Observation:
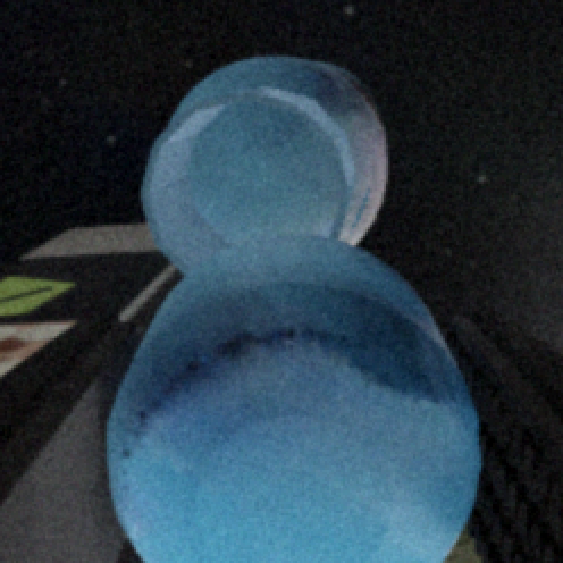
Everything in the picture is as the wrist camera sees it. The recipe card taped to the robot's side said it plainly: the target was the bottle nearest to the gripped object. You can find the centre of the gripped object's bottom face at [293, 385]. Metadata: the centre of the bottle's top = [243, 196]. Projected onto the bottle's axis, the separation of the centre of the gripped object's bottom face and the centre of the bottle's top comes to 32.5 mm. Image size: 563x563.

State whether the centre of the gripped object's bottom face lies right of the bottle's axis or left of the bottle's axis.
right
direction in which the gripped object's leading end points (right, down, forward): [-0.03, -0.44, 0.90]
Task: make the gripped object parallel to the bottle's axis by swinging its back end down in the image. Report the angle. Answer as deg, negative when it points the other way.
0
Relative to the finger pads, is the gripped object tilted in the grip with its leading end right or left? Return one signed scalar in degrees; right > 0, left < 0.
0
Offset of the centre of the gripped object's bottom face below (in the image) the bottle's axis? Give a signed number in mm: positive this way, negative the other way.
19.3
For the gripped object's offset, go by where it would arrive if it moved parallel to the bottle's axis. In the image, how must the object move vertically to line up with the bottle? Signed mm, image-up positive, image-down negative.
+19.3 mm
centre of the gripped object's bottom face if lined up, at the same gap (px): [203, 234]
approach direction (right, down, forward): [0.06, -0.45, 0.89]
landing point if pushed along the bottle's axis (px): [312, 315]
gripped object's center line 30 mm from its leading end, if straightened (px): [263, 496]
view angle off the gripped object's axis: 20°
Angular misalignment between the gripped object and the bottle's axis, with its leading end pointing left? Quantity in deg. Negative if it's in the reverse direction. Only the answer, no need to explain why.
5
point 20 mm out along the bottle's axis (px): [221, 217]
